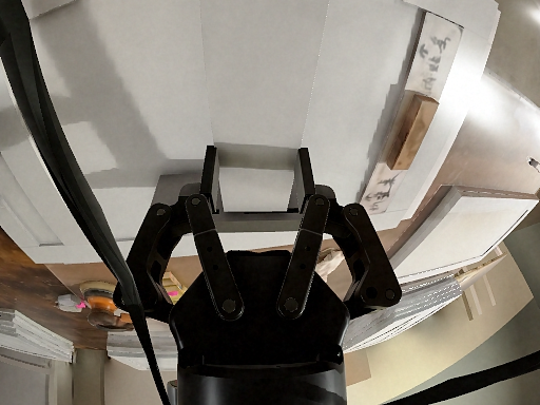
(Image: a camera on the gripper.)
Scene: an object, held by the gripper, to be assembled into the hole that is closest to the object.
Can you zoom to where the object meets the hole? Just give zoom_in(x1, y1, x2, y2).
zoom_in(90, 0, 390, 300)
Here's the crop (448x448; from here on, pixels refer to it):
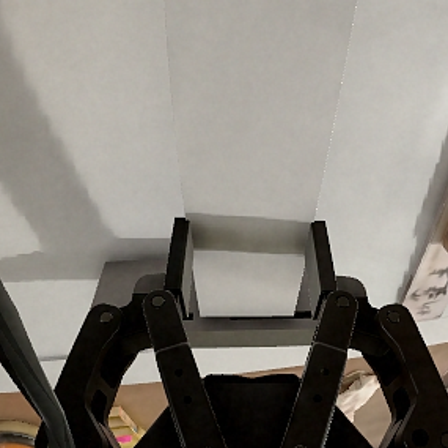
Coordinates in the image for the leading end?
[246, 312]
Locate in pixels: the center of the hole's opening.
[276, 315]
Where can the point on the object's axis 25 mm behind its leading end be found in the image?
[247, 287]
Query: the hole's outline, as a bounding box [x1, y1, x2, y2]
[230, 311, 322, 319]
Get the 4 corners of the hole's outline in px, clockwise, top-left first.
[230, 312], [320, 311], [322, 318], [230, 319]
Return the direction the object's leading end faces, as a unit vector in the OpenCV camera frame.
[-0.06, 0.55, 0.83]
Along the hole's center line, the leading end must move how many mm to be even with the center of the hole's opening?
4.0 mm
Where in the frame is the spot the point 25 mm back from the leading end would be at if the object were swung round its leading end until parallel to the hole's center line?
[247, 281]
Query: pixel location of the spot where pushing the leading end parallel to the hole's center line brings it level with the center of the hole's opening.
[246, 317]
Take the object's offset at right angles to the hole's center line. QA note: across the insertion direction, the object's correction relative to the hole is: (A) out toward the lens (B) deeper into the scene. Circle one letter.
B
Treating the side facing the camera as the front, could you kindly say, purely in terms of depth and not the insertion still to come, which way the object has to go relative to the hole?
Toward the back
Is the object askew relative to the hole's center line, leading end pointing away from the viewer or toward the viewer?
Away
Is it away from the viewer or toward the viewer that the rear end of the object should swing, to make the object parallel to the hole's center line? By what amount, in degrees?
9 degrees away
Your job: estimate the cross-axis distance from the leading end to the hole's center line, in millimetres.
17.6
